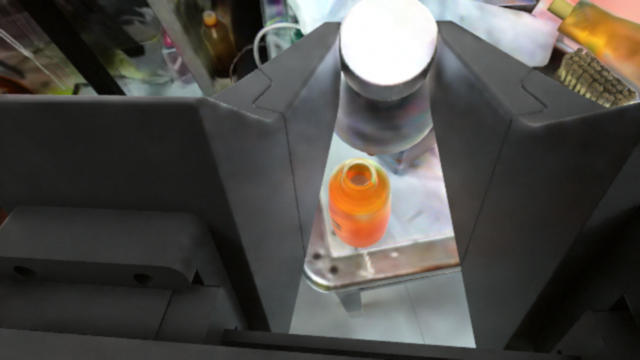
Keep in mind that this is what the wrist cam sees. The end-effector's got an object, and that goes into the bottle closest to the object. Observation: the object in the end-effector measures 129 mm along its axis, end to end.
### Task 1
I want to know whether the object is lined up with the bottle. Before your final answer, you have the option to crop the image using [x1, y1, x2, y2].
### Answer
[330, 100, 440, 210]
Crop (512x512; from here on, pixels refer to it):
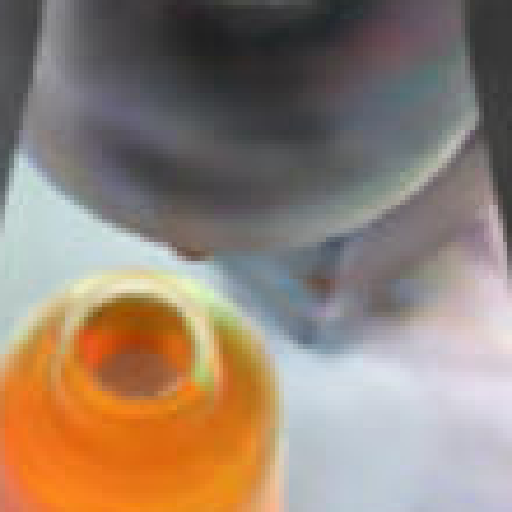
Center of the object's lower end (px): (195, 234)
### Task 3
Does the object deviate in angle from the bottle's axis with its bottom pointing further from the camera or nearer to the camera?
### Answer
Further
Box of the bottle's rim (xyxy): [82, 295, 193, 396]
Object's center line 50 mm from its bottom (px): (204, 119)
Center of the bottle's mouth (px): (137, 345)
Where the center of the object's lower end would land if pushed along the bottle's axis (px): (187, 348)
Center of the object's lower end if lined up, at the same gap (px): (137, 231)
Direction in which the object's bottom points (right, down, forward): [0.11, 0.13, 0.99]
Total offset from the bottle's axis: 7 mm
